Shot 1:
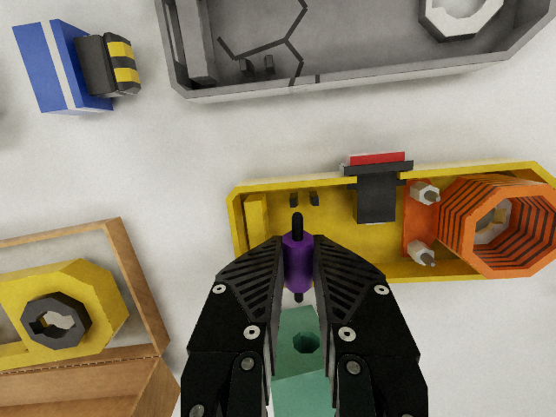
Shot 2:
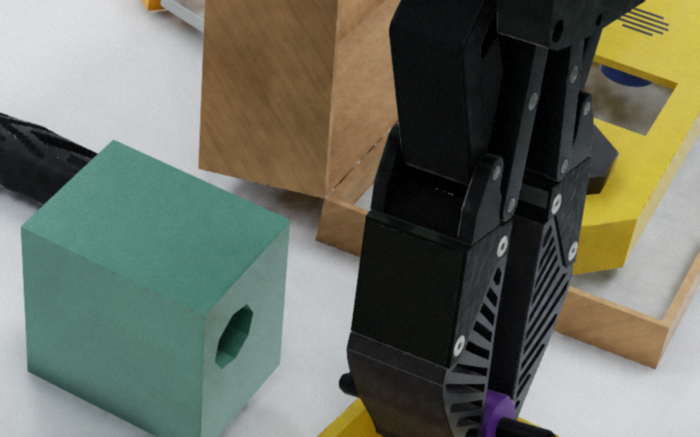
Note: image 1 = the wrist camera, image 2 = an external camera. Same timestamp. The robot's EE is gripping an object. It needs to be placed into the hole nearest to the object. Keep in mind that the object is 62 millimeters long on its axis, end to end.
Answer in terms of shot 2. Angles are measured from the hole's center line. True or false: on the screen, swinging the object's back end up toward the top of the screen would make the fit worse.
True
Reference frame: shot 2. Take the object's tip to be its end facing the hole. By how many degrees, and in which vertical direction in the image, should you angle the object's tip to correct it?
8.1° up
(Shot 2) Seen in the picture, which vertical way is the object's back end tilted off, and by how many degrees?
Up, 8.1°
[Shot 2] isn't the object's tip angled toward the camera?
no
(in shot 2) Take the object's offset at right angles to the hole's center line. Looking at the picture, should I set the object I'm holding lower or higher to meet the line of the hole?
lower
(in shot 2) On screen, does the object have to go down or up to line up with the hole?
Down
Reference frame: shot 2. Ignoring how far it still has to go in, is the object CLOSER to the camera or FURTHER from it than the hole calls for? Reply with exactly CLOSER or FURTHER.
FURTHER
